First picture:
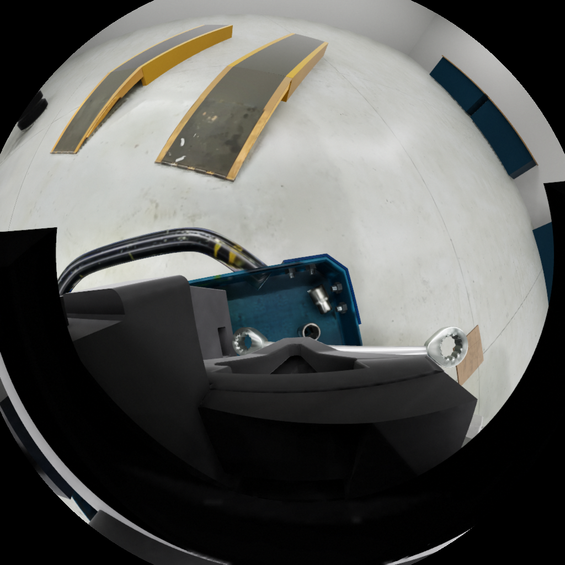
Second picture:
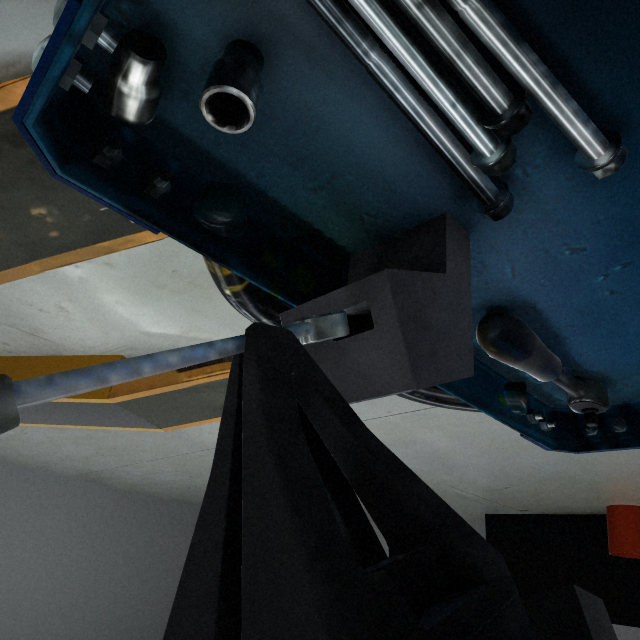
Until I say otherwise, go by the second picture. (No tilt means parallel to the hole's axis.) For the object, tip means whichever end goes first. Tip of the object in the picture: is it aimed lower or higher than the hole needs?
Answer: higher
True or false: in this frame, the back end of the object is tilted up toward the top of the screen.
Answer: False
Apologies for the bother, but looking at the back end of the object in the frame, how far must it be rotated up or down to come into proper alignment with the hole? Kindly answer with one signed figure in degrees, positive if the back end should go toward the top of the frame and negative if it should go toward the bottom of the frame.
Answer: +5°
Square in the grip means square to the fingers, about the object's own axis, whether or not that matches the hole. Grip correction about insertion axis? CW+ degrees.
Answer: -20°
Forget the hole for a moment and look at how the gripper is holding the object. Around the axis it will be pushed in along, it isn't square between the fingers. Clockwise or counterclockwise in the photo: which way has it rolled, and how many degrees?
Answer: clockwise, 20 degrees
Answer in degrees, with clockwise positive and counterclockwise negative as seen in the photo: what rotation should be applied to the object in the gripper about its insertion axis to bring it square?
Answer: -20°
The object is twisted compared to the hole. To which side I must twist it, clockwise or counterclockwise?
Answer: Counterclockwise
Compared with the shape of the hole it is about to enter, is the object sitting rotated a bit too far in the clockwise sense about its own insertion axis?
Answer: Yes
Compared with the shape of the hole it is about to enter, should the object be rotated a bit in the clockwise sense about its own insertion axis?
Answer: No
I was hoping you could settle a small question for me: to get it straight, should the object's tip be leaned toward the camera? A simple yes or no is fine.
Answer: Yes
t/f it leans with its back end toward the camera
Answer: true
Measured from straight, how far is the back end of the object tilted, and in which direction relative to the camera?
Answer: 12°, toward the camera
